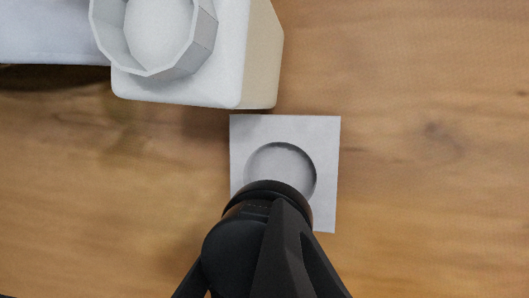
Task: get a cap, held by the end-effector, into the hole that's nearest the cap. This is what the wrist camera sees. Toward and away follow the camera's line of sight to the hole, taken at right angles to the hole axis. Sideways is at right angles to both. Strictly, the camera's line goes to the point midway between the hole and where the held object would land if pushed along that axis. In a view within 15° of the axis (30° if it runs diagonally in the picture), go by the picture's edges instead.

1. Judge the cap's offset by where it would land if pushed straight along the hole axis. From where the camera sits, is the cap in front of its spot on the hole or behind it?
behind
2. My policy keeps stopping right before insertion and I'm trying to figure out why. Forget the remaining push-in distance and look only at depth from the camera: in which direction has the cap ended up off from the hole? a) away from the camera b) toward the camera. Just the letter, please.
a
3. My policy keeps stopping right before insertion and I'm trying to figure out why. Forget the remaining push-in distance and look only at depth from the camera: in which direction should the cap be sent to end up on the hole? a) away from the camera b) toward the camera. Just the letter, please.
b
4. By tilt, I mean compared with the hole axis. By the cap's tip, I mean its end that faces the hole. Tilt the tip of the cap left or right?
Right
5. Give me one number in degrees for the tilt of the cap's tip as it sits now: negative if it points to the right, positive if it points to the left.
+4°
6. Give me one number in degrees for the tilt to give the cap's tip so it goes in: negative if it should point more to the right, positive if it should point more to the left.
-4°
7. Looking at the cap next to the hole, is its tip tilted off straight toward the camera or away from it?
Its tip is tilted off toward the camera.
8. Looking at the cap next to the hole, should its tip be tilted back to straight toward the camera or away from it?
Its tip should be tilted back away from the camera.
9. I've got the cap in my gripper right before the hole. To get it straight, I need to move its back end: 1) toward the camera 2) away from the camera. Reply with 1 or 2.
1
